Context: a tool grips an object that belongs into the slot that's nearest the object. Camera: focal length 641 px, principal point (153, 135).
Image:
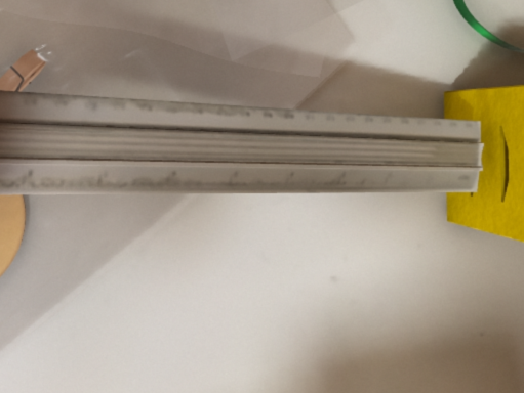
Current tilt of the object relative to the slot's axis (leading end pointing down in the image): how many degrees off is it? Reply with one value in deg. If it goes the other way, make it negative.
2.8
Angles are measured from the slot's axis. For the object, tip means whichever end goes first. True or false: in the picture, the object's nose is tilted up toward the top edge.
False
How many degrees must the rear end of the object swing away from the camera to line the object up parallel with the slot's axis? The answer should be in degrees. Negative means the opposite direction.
19.0
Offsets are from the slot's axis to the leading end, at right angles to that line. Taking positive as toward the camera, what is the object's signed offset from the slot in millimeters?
-5.6 mm
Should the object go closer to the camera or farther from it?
Closer
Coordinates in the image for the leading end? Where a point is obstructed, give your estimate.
(480, 156)
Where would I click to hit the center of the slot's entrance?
(504, 164)
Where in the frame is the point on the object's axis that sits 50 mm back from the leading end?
(396, 154)
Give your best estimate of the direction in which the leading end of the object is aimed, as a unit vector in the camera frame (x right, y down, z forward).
[0.90, 0.03, 0.43]
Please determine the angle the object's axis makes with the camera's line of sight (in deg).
37.4 deg
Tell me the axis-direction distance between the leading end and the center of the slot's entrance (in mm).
7.5 mm
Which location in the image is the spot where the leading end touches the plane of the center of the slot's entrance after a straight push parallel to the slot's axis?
(495, 156)
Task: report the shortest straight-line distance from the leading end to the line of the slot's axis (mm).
6.7 mm
